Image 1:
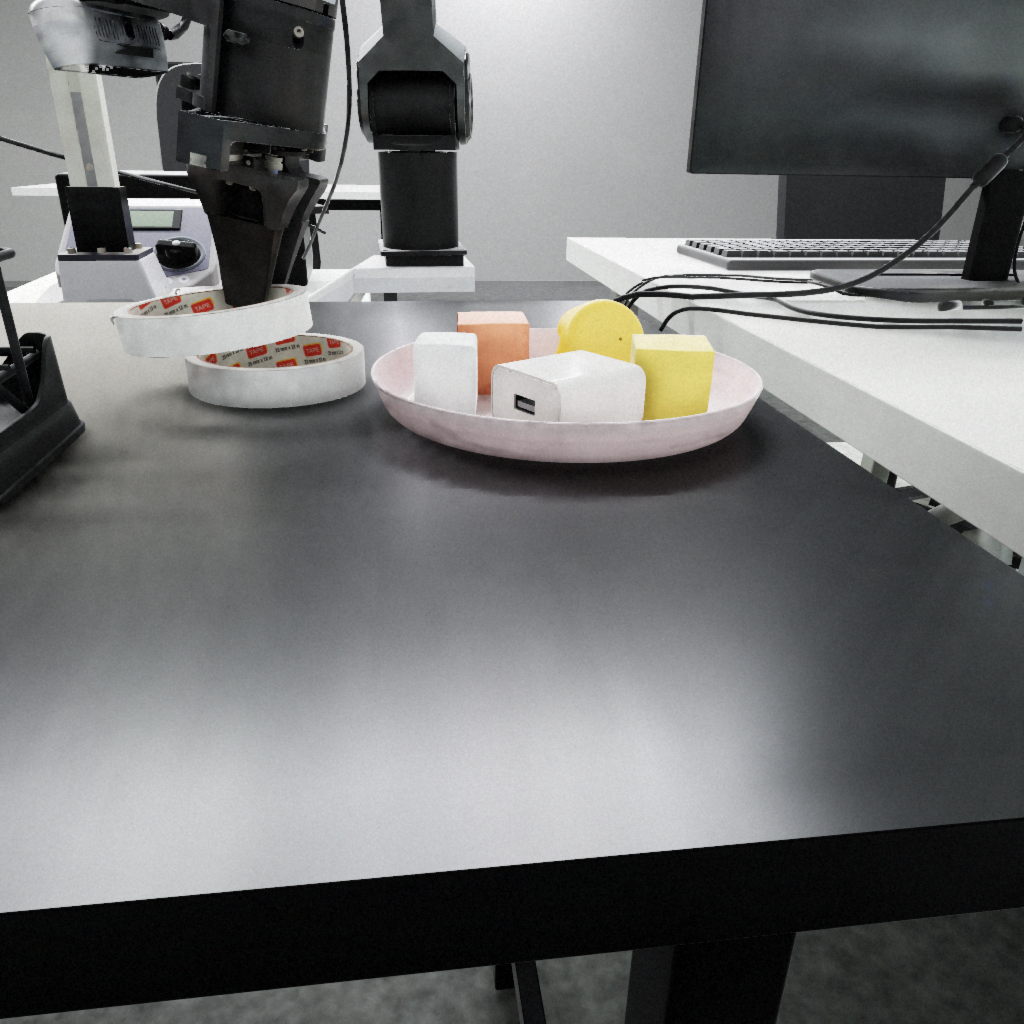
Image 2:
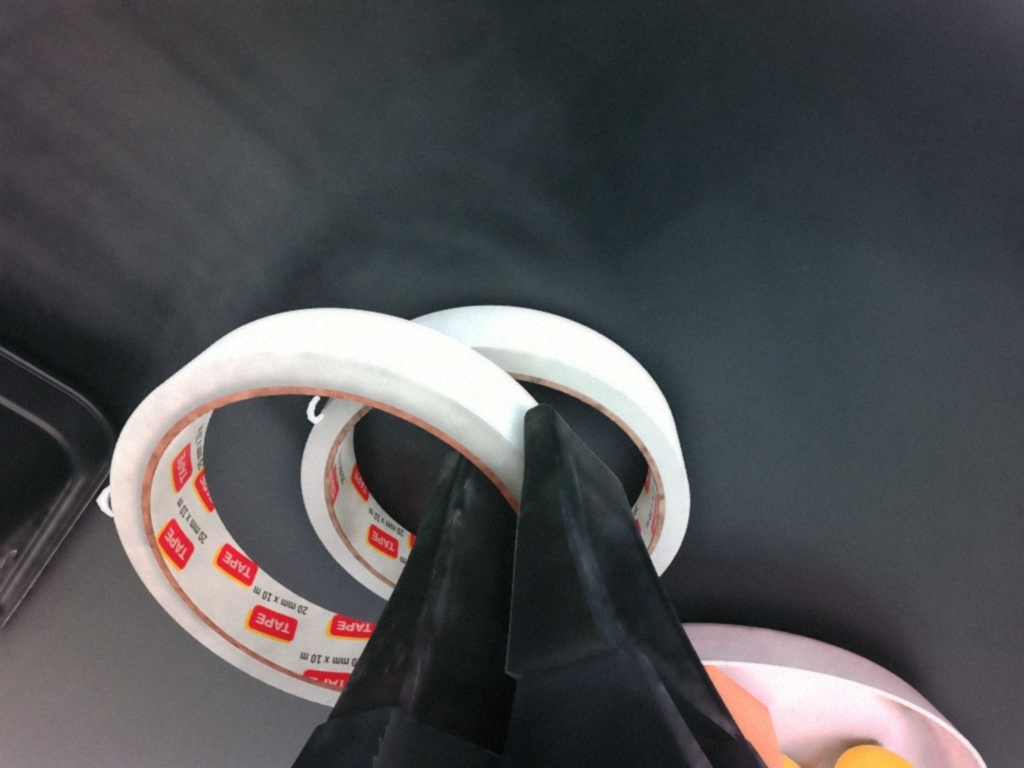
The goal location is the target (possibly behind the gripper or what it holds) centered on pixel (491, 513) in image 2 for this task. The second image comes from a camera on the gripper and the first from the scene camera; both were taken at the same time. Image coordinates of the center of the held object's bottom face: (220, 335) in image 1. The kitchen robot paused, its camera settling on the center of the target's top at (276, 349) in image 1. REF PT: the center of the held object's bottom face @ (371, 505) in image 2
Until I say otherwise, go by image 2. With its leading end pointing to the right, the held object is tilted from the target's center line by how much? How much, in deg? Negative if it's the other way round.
5
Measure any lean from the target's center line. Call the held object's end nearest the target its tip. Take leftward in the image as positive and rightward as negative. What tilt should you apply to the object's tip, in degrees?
5°
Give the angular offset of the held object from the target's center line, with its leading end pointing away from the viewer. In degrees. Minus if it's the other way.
3
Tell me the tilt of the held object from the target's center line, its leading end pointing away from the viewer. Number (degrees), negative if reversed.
3
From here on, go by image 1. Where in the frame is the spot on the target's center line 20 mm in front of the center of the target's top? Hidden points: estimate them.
(272, 310)
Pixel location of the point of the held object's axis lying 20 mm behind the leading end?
(211, 295)
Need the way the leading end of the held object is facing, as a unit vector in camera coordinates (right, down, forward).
[0.08, 0.91, 0.41]
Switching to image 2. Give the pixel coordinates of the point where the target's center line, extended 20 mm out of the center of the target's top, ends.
(481, 583)
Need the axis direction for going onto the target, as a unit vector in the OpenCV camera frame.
[0.08, -0.55, 0.83]
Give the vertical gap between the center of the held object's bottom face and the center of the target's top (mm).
9 mm
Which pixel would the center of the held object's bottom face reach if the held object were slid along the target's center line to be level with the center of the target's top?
(382, 476)
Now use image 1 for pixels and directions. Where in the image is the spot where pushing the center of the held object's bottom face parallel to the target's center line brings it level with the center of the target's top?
(223, 354)
